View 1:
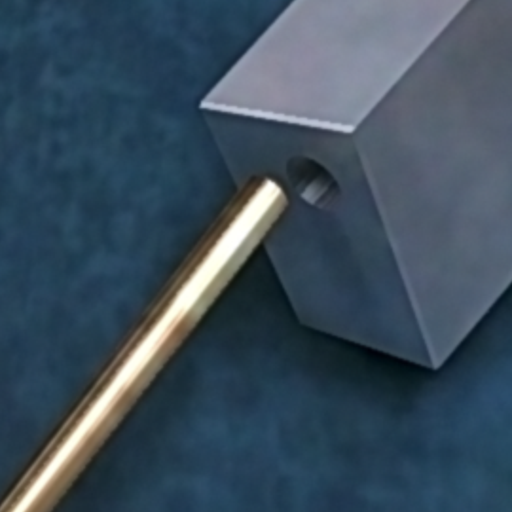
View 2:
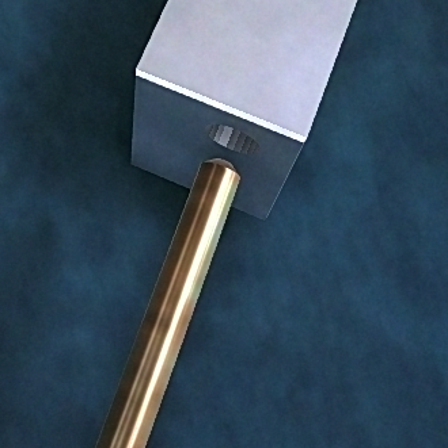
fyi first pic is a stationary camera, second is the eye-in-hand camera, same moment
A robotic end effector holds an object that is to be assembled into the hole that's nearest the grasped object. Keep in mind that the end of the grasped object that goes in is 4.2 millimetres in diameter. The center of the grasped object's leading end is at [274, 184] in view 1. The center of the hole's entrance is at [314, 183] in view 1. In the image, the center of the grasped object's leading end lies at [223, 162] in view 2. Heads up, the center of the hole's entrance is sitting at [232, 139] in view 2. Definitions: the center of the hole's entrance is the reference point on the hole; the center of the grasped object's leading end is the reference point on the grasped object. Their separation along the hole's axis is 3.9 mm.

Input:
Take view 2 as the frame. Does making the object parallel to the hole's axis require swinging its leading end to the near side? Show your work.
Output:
If it were straight, the object would be seen about 71° from end-on
It's seen about 75° from end-on
Its back end leans 75 - 71 = 4° to the far side, so its leading end points to the near side
Answer: No
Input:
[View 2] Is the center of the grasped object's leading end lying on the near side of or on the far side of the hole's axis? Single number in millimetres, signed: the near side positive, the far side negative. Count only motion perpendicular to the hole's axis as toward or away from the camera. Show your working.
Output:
View 2: leading end at [223, 162], hole at [232, 139]
View 1: leading end at [274, 184], hole at [314, 183]
Let g be the gap along the axis, d the offset away from view 2's camera, and s the offset to the right in view 2
s ≈ 0.0 mm
In view 2 it looks 2.5 mm out along the axis: 0.94 g + 0.35 d = 2.5
In view 1 it looks -2.5 mm across the axis (right is positive): 0.73 d + 0.69 s = -2.5
Solving: g = 3.9 mm, d = -3.4 mm
Answer: 3.4
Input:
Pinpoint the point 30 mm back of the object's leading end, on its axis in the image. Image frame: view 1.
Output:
[65, 454]
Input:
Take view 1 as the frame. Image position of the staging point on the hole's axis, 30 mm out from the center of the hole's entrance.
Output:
[95, 428]
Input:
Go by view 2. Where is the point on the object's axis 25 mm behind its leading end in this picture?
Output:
[133, 409]
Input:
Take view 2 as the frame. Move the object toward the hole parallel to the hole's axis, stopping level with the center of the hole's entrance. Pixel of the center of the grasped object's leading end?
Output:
[237, 128]
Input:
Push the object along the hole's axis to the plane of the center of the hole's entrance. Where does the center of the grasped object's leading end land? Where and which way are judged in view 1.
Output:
[302, 153]
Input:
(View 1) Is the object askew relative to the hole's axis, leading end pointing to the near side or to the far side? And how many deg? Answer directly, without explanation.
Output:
Near side, 1 deg
